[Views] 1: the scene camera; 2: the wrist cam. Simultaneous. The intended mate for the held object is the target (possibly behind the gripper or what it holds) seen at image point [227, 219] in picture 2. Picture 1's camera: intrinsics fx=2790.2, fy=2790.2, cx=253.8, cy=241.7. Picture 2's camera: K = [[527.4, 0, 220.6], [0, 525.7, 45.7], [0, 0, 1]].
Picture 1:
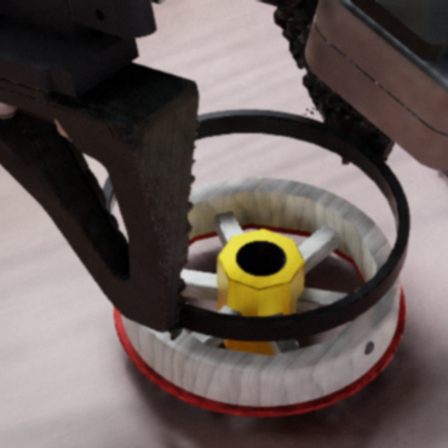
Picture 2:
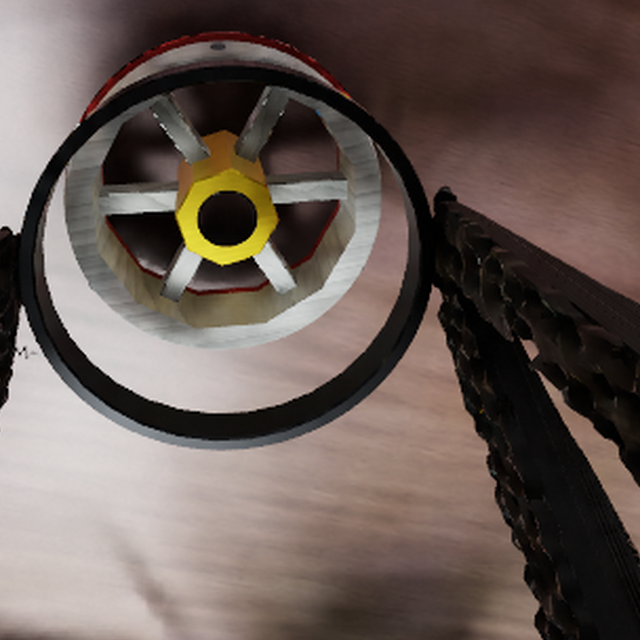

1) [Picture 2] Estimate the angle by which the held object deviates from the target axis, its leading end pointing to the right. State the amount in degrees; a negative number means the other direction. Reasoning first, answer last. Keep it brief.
Leading end at x=228, y=251
10 mm back along its center line: x=231, y=284
If it were straight, that would be at x=232, y=285
The difference has a component of 0.8 px to the left
At about 6.08 px/mm, that's 0.8 / 6.08 = 0.1 mm
Its rear end leans asin(0.1 / 10) = 1° that way, so its leading end points to the right
=> 1
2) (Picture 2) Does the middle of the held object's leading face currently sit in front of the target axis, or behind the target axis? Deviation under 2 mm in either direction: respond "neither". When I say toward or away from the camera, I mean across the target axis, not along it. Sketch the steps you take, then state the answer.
Picture 2: leading end at x=228, y=251, target at x=227, y=219
Picture 1: leading end at x=253, y=230, target at x=260, y=258
Let g be the gap along the axis, d the offset away from picture 2's camera, and s the offset to the right in picture 2
s ≈ -0.7 mm
In picture 2 it looks 5.5 mm out along the axis: 0.47 g + 0.88 d + 0.01 s = 5.5
In picture 1 it looks 6.3 mm out along the axis: 0.71 g + 0.4 d - 0.58 s = 6.3
Solving: g = 6.8 mm, d = 2.6 mm
=> behind
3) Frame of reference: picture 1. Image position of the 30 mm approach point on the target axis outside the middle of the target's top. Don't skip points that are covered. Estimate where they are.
x=263, y=164
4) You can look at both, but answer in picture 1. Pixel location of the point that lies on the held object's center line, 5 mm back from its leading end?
x=254, y=215
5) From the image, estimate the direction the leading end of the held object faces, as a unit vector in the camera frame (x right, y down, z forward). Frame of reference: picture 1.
[-0.04, 0.72, 0.70]
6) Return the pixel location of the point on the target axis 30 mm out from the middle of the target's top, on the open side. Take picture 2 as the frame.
x=242, y=324
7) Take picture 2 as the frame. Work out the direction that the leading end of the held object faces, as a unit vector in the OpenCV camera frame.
[-0.04, -0.16, 0.99]
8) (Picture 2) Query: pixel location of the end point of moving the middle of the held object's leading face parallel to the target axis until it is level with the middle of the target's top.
x=225, y=232
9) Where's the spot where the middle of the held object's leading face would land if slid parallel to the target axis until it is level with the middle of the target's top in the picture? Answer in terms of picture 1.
x=253, y=251
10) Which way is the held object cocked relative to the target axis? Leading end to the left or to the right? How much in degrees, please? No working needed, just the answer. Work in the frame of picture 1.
left, 1°
